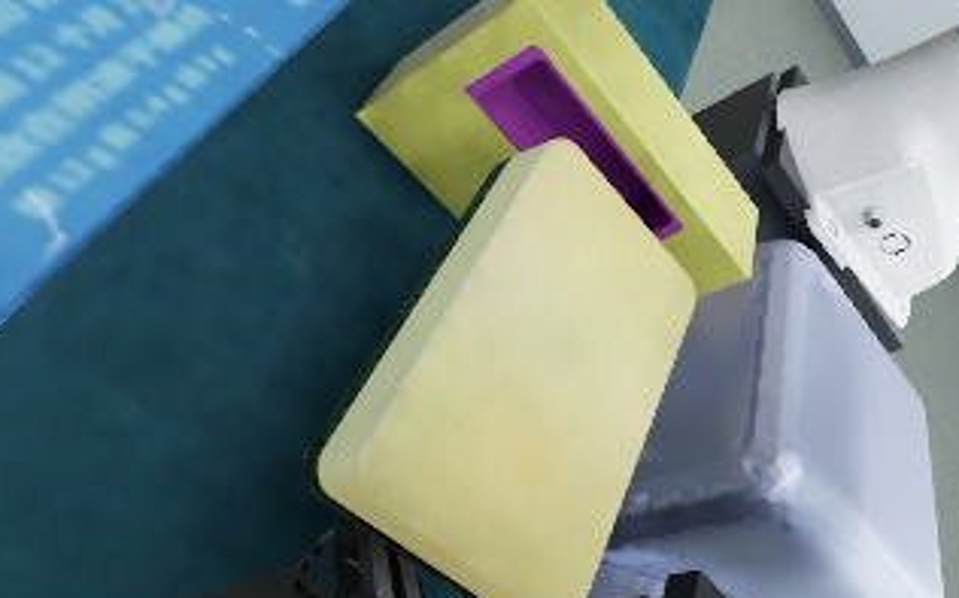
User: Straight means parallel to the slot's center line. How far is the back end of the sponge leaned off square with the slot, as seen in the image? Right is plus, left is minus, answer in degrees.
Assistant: -6°
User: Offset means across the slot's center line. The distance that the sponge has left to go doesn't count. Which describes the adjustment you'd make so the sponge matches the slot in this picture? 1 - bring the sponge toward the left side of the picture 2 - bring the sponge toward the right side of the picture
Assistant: 1
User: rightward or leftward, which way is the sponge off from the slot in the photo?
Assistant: rightward
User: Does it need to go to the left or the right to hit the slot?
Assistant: left
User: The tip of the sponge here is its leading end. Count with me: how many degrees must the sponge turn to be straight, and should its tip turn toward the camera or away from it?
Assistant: 11 degrees, away from the camera.
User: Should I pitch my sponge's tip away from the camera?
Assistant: Yes.
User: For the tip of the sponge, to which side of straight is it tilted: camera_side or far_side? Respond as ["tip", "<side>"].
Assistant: ["tip", "camera_side"]
